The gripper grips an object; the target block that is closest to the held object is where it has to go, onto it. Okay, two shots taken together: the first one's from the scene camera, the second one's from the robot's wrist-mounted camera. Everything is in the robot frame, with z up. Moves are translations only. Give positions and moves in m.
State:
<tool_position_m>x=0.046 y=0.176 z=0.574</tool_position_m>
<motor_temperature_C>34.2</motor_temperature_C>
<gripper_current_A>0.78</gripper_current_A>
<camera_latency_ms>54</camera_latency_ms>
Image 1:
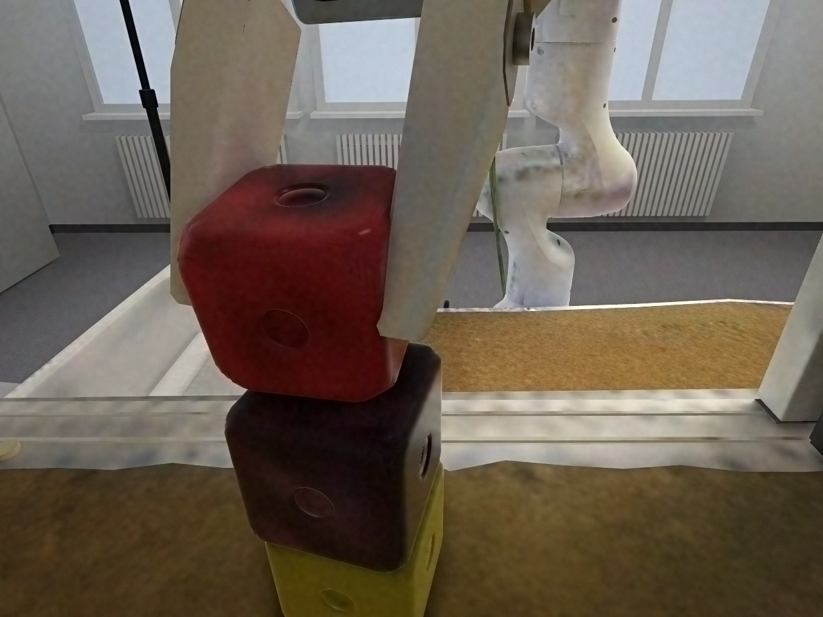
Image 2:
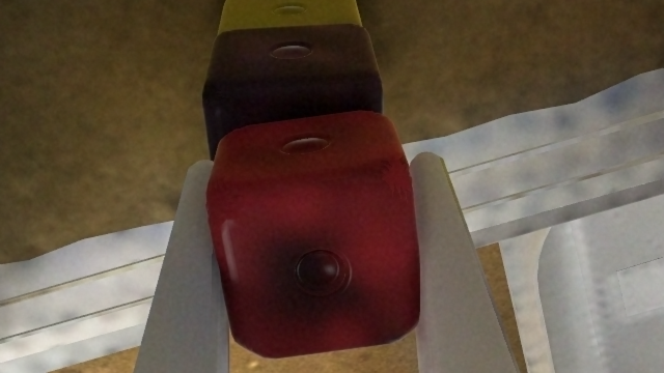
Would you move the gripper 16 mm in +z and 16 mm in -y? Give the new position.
x=0.046 y=0.160 z=0.590

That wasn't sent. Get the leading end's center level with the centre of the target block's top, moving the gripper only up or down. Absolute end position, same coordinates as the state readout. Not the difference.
x=0.046 y=0.176 z=0.570

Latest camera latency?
54 ms
